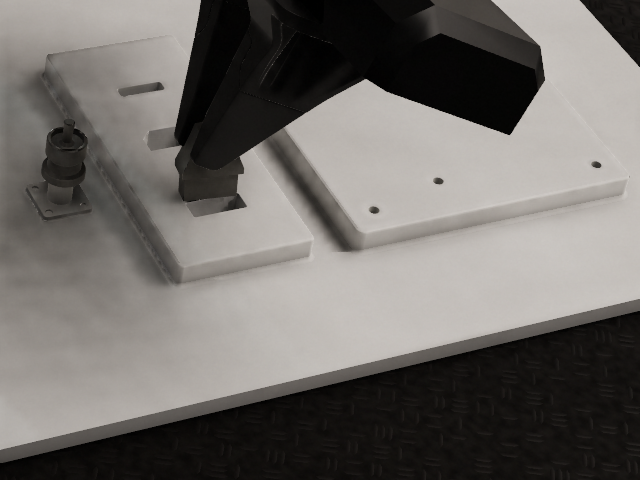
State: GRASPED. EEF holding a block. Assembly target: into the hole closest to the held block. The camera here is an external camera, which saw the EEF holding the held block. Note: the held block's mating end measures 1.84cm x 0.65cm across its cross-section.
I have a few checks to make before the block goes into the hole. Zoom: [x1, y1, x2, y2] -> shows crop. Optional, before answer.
[120, 100, 270, 250]
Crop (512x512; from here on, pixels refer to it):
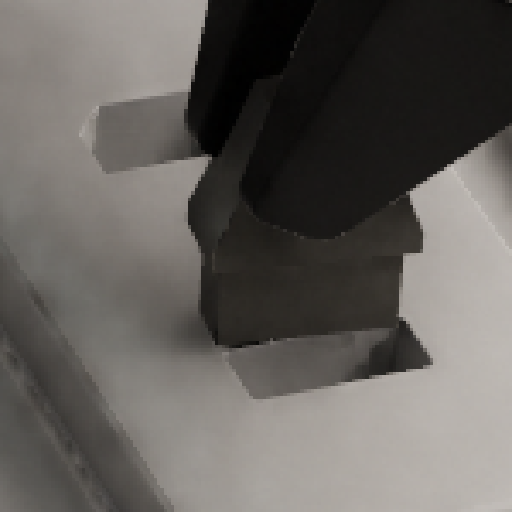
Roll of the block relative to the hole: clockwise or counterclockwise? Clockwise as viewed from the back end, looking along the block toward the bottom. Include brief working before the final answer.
Across its bottom, its midline runs from (207, 327) to (389, 308)
Matched to the hole, that would run from (212, 336) to (383, 299)
So it's rolled about 10° clockwise
So: clockwise
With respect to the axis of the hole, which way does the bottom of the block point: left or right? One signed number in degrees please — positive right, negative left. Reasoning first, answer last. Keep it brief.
Bottom at (298, 317)
10 mm back along its center line: (304, 232)
If it were straight, that would be at (312, 239)
The difference has a component of 8.4 px left
At about 10.34 px/mm, that's 8.4 / 10.34 = 0.8 mm
Its back end leans asin(0.8 / 10) = 5° that way, so its bottom points right
So: 5
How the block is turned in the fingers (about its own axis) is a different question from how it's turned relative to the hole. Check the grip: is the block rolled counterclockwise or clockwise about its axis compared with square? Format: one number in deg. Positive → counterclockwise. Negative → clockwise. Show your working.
Across its bottom, its midline runs from (207, 327) to (389, 308)
Square in the fingers, that would run from (212, 335) to (384, 300)
So it's rolled about 9° clockwise
So: -9
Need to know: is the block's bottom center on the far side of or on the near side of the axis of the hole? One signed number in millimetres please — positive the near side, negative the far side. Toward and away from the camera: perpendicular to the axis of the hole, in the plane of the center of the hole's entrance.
-3.9
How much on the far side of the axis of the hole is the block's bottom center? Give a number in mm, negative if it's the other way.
3.9
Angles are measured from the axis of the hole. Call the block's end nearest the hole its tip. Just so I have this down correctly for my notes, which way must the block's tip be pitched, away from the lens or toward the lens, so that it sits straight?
Away
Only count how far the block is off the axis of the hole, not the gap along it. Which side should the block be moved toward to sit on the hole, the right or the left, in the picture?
right
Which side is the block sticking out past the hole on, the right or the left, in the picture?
left
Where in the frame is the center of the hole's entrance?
(328, 357)
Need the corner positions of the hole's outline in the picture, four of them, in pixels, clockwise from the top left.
(221, 351), (402, 315), (435, 364), (253, 400)
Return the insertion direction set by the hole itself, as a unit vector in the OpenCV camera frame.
[-0.16, 0.75, 0.64]
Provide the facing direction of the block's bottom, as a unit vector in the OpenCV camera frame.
[-0.09, 0.82, 0.57]
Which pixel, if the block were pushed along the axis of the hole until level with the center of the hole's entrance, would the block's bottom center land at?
(297, 326)
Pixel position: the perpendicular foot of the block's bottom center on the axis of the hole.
(330, 349)
